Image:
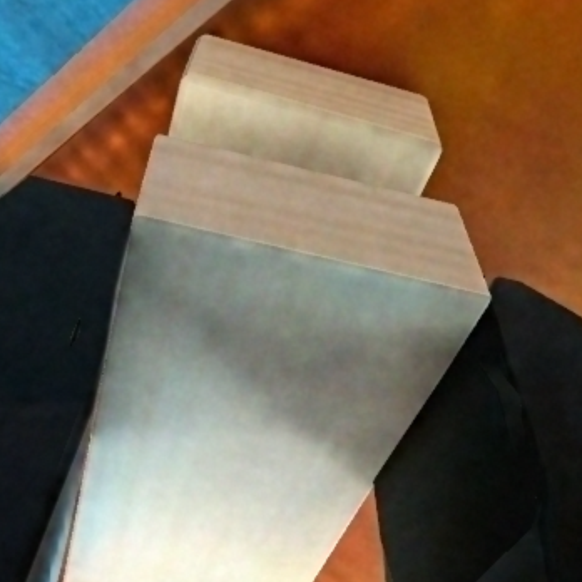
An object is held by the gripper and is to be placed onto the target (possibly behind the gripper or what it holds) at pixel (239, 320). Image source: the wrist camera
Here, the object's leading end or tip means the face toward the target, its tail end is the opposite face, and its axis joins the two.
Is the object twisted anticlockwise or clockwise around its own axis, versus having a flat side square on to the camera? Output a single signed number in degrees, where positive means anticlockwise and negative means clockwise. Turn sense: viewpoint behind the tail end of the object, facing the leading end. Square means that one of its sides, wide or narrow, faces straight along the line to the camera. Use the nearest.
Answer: -12
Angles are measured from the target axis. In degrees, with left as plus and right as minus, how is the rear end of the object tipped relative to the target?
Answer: -3°
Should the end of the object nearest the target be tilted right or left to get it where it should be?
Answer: right
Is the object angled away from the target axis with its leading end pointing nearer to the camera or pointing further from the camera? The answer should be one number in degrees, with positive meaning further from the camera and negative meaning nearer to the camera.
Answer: -1
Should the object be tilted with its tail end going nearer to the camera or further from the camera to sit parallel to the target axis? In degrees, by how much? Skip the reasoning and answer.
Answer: 1 degree nearer
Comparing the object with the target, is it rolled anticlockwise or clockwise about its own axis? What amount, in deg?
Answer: 1 degree anticlockwise
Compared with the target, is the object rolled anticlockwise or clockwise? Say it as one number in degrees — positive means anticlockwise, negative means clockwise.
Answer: 1
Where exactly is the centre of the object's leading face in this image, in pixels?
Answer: (229, 390)
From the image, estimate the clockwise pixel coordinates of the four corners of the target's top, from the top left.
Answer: (179, 69), (450, 144), (278, 485), (97, 438)
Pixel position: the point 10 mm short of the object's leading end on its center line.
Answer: (225, 454)
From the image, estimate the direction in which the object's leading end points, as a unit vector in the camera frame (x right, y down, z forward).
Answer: [0.09, -0.65, 0.76]
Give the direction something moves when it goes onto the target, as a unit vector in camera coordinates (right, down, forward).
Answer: [0.14, -0.63, 0.77]
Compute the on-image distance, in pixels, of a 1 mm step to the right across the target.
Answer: 7.4
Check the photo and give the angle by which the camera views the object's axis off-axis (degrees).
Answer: 45
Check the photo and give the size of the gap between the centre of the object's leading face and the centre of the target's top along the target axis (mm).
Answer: 13.8
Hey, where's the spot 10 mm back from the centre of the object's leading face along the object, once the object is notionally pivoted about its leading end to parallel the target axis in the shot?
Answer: (220, 453)
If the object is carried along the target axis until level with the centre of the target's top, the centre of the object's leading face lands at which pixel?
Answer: (238, 320)
